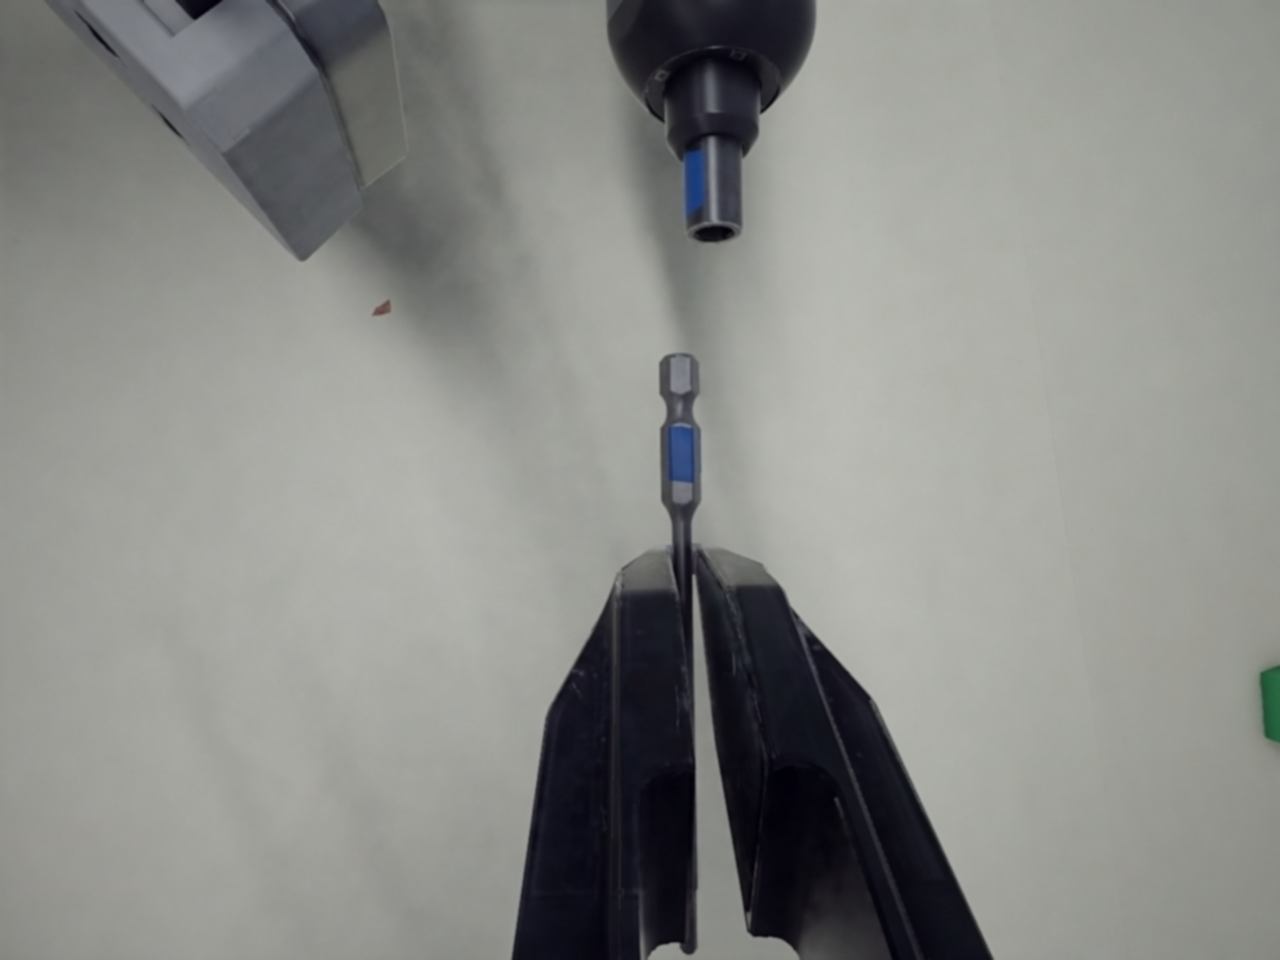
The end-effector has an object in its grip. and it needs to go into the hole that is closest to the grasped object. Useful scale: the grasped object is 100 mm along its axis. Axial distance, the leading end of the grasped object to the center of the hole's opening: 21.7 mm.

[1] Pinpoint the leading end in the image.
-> x=678, y=356

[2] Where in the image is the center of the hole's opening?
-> x=713, y=234

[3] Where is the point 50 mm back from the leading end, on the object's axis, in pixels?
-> x=683, y=643

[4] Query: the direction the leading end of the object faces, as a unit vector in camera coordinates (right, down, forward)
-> [-0.01, -1.00, 0.06]

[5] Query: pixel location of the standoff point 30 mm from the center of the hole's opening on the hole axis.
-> x=716, y=403

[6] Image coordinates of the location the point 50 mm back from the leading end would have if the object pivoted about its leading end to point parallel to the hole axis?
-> x=683, y=638

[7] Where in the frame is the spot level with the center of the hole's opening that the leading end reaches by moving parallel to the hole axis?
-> x=676, y=232

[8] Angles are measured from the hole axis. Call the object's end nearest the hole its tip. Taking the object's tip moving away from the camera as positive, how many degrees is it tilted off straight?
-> 4°

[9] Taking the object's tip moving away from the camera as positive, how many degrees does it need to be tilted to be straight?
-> -4°

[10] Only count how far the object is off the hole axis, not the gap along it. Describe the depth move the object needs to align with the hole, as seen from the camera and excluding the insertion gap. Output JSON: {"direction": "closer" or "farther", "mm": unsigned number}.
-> {"direction": "farther", "mm": 1.7}

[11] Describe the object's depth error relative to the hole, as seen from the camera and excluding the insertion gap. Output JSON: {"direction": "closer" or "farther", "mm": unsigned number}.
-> {"direction": "closer", "mm": 1.7}

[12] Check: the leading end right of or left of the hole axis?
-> left

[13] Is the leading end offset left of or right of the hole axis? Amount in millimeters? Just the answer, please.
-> left, 6.5 mm
